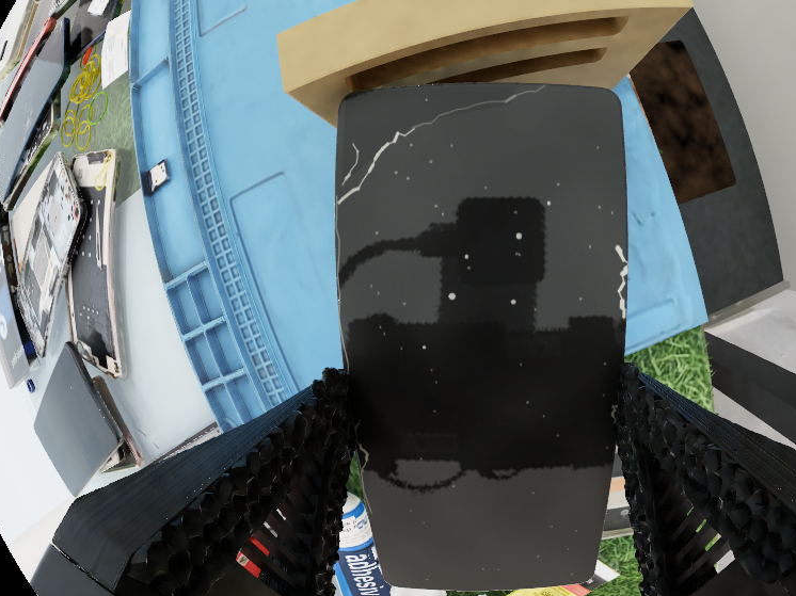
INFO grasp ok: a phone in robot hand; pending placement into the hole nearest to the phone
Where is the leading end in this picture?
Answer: (479, 86)

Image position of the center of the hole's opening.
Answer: (491, 45)

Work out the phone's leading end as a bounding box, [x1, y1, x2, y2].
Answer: [347, 80, 609, 99]

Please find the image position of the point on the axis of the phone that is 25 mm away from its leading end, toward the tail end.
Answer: (480, 178)

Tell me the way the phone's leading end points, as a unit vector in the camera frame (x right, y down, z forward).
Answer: [-0.01, -1.00, -0.10]

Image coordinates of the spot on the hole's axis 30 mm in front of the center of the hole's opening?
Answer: (523, 147)

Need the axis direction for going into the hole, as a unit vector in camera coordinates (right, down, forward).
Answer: [-0.27, -0.96, -0.12]

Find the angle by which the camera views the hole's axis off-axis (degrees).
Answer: 63

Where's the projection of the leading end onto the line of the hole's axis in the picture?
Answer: (502, 78)

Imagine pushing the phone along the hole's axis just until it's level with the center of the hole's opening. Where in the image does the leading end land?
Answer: (469, 53)

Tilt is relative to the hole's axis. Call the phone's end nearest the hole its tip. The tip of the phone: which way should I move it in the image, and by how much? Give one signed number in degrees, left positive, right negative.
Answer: 14°

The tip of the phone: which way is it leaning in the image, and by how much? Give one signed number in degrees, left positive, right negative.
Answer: -14°

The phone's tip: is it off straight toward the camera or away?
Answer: Away, by 3°.

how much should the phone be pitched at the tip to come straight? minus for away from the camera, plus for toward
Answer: +3°

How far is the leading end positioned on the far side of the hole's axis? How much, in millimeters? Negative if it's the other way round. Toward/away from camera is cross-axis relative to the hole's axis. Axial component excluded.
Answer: 1.3
